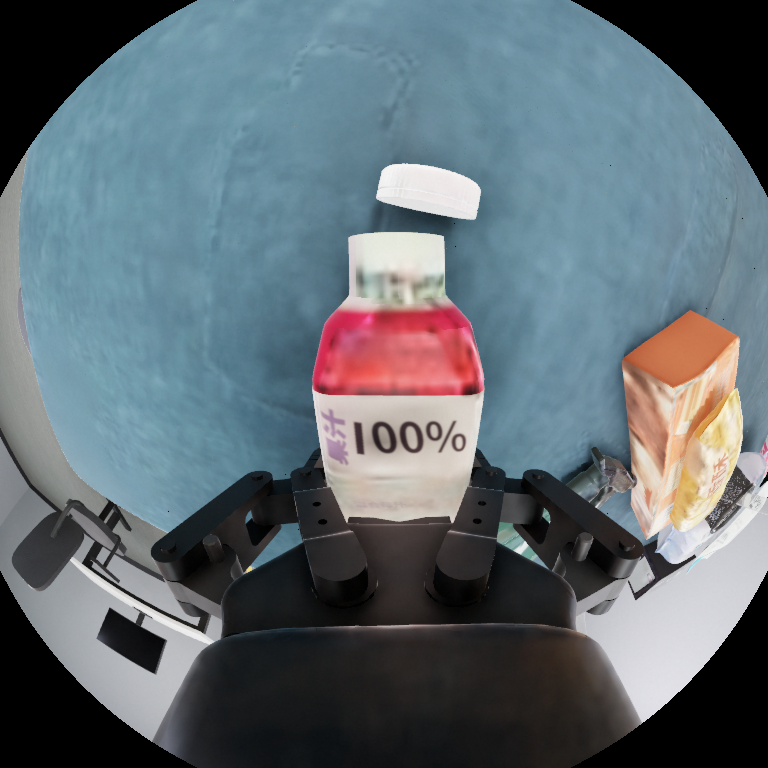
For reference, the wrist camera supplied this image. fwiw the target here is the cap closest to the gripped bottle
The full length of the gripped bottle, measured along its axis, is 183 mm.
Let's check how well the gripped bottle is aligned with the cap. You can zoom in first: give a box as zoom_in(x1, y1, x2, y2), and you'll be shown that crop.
zoom_in(240, 140, 630, 530)
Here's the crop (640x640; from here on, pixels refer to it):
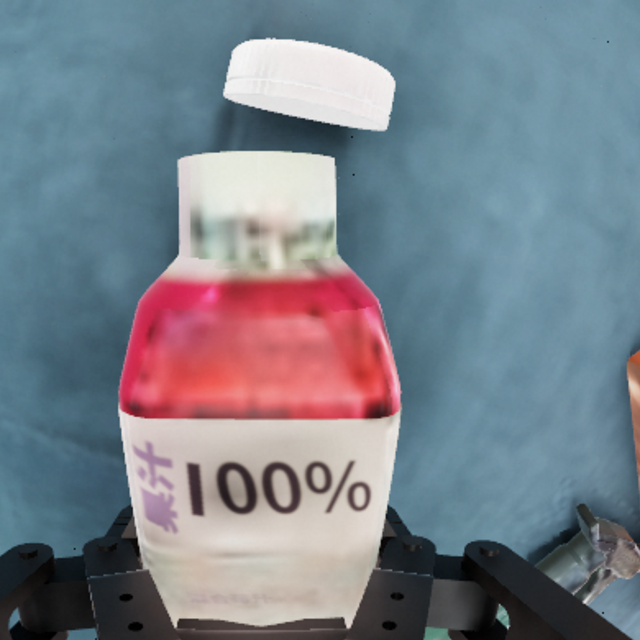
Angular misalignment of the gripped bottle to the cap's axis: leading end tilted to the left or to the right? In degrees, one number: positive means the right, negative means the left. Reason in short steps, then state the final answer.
Leading end at (256, 157)
50 mm back along its center line: (258, 373)
If it were straight, that would be at (217, 363)
The difference has a component of 42.3 px to the right
At about 4.14 px/mm, that's 42.3 / 4.14 = 10.2 mm
Its tail end leans asin(10.2 / 50) = 12° that way, so its leading end points to the left
Final answer: -12
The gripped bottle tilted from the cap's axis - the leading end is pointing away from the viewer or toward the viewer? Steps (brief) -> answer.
If it were straight, the gripped bottle would be seen about 90° from end-on
It's seen about 86° from end-on
Its tail end leans 90 - 86 = 4° toward the viewer, so its leading end points away from the viewer
Final answer: Away
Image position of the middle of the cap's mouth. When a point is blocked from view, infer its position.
(305, 110)
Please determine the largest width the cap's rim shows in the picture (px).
148 px
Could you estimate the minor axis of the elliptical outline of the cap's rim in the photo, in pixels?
16 px
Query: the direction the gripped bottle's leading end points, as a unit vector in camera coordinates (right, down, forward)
[-0.02, -0.91, -0.42]
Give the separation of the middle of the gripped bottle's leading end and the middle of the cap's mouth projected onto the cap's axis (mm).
13.9 mm
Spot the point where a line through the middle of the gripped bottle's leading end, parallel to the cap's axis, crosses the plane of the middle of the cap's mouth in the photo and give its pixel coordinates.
(268, 96)
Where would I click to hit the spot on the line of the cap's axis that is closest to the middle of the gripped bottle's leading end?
(294, 164)
